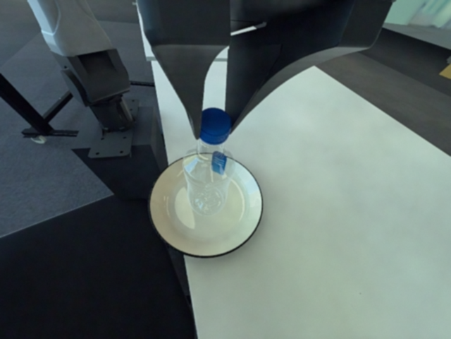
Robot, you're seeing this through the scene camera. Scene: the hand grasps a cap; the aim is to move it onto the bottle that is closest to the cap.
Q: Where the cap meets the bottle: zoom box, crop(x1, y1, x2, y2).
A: crop(160, 100, 260, 200)
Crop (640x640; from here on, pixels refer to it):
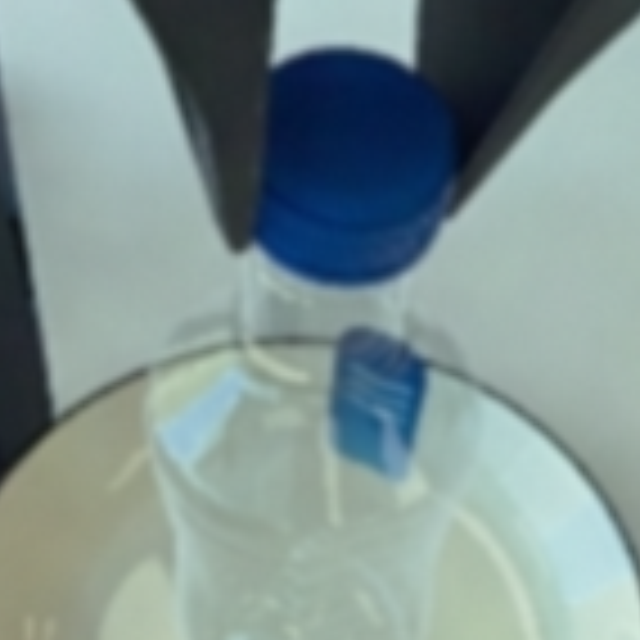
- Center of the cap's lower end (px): (341, 199)
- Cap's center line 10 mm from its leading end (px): (348, 157)
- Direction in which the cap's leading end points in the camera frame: [-0.18, 0.38, 0.91]
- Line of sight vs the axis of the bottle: 47.9 degrees
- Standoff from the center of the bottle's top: 0.72 cm
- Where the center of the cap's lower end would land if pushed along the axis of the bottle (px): (338, 235)
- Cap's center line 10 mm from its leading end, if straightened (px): (345, 145)
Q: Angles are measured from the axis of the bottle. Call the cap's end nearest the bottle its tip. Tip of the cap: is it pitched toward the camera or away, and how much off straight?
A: Away, 13.8°
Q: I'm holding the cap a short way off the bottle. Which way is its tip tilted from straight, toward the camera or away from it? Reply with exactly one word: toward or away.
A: away
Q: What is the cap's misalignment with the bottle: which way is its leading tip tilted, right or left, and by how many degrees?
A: Left, 3.5 degrees
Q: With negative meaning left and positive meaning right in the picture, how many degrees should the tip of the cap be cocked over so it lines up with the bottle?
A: 3.5°
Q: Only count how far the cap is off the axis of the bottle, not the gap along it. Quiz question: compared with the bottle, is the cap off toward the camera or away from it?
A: Away from it
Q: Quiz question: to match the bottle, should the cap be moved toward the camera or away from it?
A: Toward it
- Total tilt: 14.3 degrees
